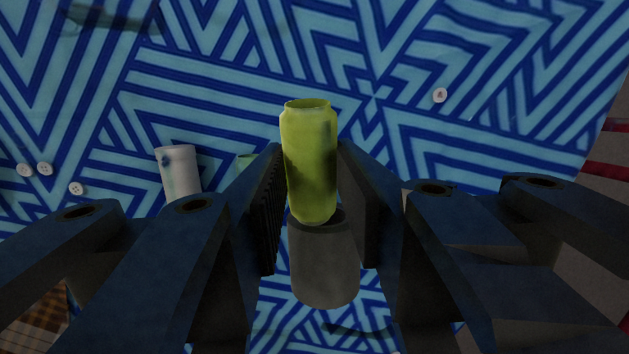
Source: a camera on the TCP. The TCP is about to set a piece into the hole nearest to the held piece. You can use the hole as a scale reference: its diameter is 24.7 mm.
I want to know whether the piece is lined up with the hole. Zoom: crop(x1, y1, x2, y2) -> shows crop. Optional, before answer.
crop(190, 70, 420, 300)
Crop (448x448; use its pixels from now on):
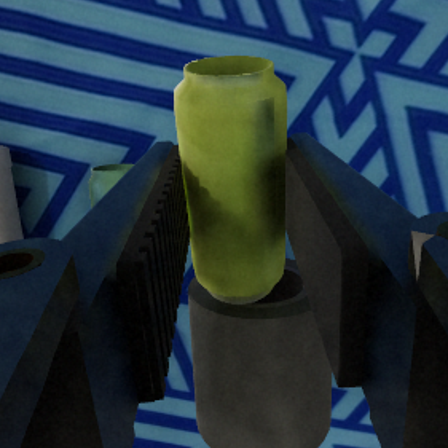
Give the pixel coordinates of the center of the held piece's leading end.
(240, 280)
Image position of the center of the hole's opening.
(260, 283)
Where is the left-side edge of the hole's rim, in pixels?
(217, 284)
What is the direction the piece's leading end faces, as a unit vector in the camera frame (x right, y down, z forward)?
[0.04, 0.86, 0.51]
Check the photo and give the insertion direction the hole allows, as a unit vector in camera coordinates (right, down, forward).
[0.03, 0.96, 0.27]
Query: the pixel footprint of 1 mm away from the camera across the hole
1.5
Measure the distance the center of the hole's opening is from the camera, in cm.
12.8 cm
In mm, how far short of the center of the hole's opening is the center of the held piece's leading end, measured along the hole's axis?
4 mm
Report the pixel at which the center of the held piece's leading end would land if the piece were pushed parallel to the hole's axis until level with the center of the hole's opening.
(240, 294)
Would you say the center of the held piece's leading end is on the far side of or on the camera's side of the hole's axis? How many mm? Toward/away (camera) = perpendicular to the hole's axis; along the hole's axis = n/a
Camera's side, 7 mm
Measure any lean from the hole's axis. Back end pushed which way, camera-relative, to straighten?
Away from the camera.
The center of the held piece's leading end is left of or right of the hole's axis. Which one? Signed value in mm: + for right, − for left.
-6
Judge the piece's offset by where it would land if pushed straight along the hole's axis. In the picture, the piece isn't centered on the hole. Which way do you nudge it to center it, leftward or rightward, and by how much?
Rightward, 6 mm
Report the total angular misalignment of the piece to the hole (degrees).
15°
